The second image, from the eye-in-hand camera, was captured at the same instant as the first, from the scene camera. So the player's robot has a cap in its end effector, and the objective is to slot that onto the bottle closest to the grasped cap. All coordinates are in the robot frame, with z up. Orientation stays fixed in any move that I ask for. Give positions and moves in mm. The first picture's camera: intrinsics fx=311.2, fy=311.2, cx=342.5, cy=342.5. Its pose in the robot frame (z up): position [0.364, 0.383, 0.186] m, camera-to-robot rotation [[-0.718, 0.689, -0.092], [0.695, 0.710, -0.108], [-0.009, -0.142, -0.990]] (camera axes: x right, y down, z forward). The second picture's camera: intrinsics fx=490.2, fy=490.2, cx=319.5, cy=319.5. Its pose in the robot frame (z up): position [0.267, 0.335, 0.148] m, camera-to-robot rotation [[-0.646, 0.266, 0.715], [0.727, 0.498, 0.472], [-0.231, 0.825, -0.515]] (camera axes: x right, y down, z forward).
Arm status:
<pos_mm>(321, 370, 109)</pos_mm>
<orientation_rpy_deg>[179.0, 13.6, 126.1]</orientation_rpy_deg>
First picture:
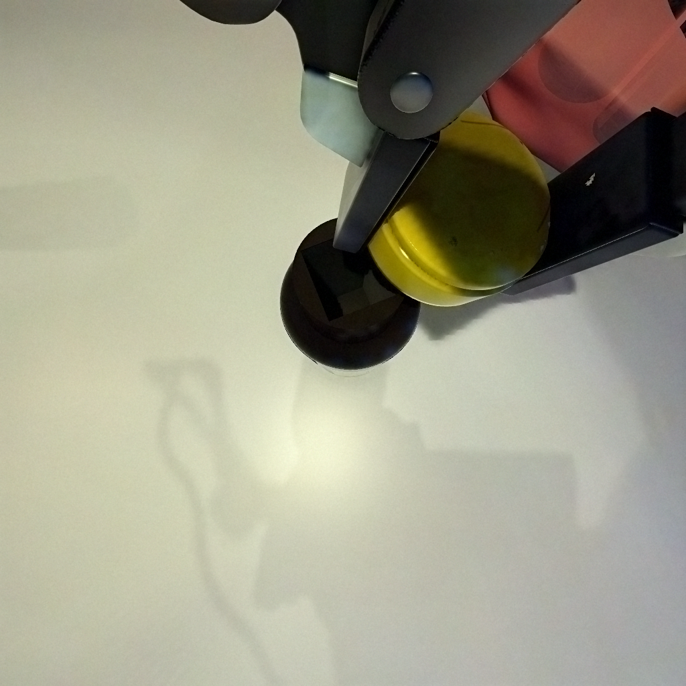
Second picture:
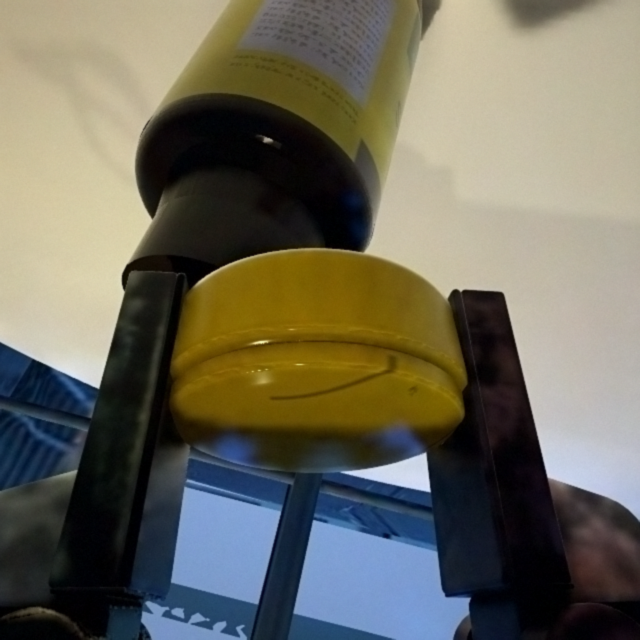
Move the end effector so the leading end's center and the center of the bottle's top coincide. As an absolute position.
(343, 361, 103)

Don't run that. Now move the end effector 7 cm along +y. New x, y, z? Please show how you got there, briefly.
Now at (321, 370, 109)
Move by (0, 70, 0)
x: 321 + 0 = 321
y: 370 + 70 = 440
z: 109 + 0 = 109
=> (321, 440, 109)
